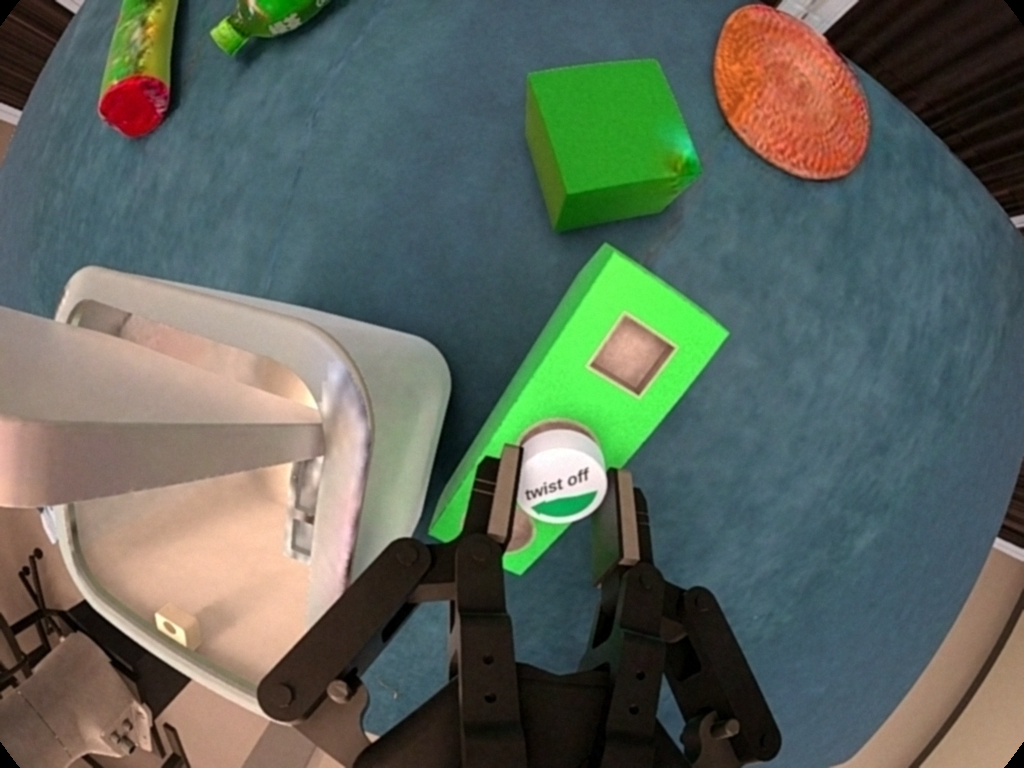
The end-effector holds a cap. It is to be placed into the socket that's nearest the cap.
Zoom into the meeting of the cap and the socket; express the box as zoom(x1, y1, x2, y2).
zoom(460, 330, 690, 560)
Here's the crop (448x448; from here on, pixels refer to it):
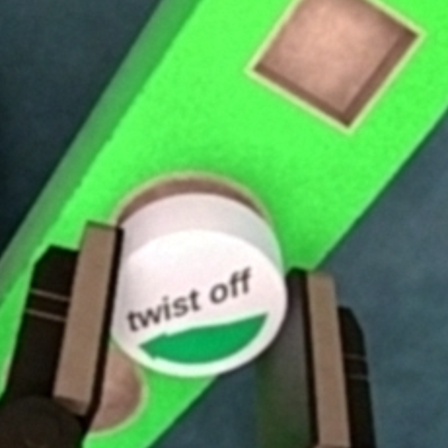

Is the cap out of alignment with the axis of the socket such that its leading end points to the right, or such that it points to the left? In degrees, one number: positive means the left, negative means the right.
+2.5

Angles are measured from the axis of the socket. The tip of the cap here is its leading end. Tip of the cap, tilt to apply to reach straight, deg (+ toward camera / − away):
2.0°

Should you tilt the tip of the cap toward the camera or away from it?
toward

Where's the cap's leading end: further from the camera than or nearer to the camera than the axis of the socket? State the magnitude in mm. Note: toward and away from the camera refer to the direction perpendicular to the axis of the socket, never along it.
Nearer, 13.1 mm

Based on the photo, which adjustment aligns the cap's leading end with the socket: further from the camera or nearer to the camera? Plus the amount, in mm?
Further, 13.1 mm

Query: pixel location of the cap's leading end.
(192, 270)

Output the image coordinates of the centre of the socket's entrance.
(190, 245)

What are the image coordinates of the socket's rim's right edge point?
(267, 244)

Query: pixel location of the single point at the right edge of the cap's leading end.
(280, 266)

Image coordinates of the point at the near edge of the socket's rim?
(189, 178)

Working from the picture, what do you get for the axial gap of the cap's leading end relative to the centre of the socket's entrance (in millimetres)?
26.8 mm

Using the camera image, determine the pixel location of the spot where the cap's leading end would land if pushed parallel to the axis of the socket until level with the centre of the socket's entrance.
(192, 194)
